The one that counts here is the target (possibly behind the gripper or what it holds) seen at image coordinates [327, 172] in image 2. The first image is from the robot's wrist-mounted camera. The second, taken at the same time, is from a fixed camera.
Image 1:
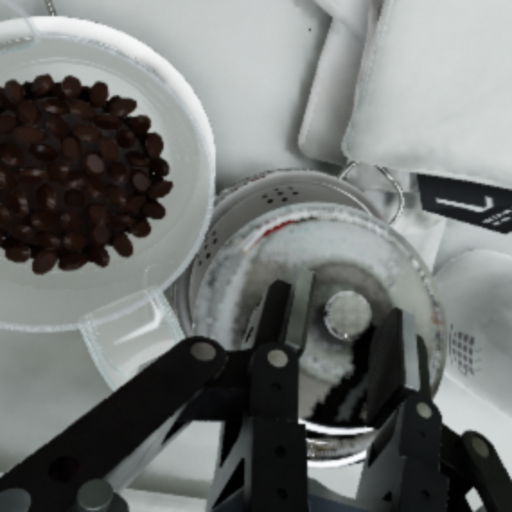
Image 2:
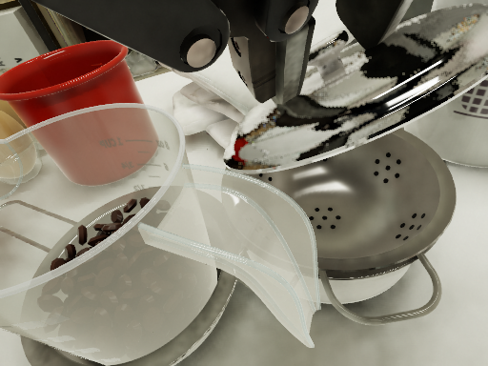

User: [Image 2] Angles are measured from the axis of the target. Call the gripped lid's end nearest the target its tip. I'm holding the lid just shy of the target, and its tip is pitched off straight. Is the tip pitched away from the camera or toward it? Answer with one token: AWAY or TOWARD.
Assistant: TOWARD
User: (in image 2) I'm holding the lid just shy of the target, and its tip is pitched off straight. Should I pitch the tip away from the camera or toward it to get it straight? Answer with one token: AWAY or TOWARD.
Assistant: AWAY
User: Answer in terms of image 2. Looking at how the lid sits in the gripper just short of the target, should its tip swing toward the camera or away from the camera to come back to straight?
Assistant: Its tip should swing 12° away from the camera.
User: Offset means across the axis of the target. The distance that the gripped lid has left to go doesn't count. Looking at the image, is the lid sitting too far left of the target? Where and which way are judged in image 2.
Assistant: No
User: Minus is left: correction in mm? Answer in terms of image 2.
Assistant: -4 mm
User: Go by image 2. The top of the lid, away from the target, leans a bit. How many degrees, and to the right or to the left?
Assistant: 25° to the left
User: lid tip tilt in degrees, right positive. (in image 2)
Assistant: 25
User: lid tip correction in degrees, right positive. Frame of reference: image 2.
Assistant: -25
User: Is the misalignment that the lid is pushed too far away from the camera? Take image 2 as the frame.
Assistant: No
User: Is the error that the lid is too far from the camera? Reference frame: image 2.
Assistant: No
